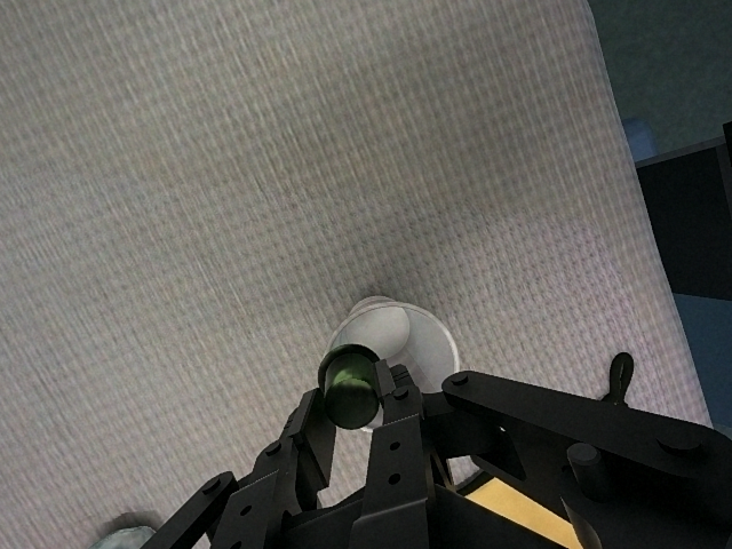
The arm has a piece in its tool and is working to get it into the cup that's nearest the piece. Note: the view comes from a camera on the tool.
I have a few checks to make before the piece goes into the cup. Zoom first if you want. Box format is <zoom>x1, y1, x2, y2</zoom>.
<zoom>190, 149, 590, 549</zoom>
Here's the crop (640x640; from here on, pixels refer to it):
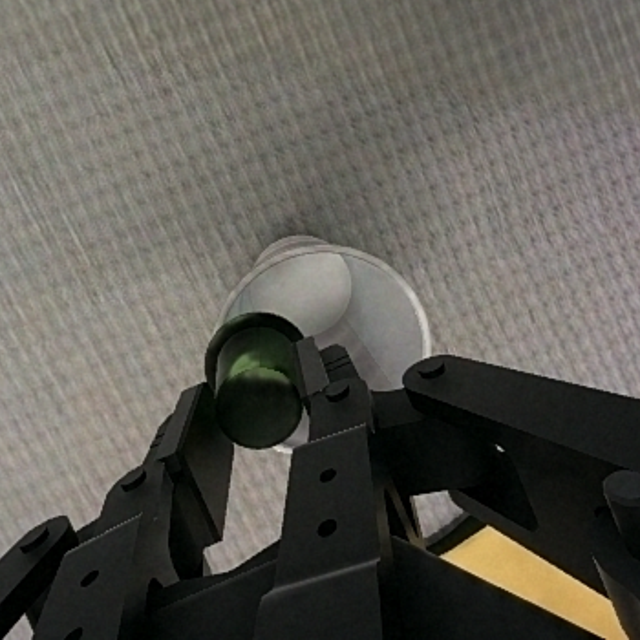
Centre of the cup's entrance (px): (322, 354)
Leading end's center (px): (258, 363)
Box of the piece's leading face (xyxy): [204, 311, 311, 413]
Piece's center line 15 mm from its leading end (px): (258, 385)
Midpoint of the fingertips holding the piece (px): (262, 402)
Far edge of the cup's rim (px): (338, 450)
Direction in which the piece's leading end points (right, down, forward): [-0.06, -0.09, 0.99]
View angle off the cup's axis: 24°
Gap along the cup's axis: 0.004 m
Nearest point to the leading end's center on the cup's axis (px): (324, 359)
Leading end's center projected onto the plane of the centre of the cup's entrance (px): (258, 358)
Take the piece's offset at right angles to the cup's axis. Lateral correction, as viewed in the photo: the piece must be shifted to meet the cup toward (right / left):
Right
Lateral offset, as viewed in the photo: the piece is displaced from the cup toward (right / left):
Left
